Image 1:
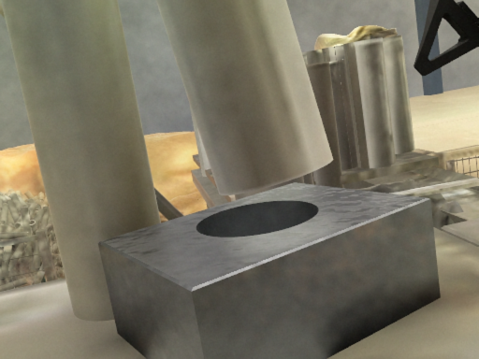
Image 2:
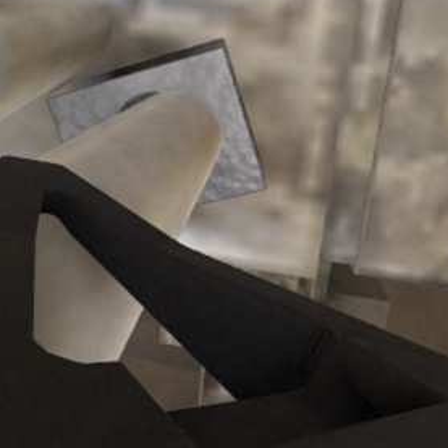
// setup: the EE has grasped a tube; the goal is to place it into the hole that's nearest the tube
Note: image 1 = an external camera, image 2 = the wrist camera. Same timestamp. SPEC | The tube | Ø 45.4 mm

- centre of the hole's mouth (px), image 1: (256, 217)
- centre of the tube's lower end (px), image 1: (275, 175)
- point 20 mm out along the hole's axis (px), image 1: (248, 165)
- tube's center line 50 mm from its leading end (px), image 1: (236, 48)
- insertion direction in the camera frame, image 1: [0.16, 0.97, 0.18]
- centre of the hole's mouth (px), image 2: (156, 135)
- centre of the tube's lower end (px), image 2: (174, 137)
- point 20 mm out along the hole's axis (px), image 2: (150, 148)
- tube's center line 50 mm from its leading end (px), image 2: (144, 168)
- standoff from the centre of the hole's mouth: 13 mm
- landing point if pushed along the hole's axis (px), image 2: (177, 128)
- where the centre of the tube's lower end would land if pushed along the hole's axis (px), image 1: (280, 209)

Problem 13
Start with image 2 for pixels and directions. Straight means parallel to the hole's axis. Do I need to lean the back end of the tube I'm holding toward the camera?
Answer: No.

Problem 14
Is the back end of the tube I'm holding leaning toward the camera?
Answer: Yes.

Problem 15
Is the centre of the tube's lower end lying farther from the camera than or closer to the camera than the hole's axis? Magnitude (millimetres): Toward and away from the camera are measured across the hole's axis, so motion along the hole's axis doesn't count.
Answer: closer, 7 mm

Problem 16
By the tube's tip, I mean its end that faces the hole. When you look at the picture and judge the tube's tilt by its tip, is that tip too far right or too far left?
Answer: The tip is too far right.

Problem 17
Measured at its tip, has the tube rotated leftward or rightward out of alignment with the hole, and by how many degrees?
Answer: Rightward, 9°
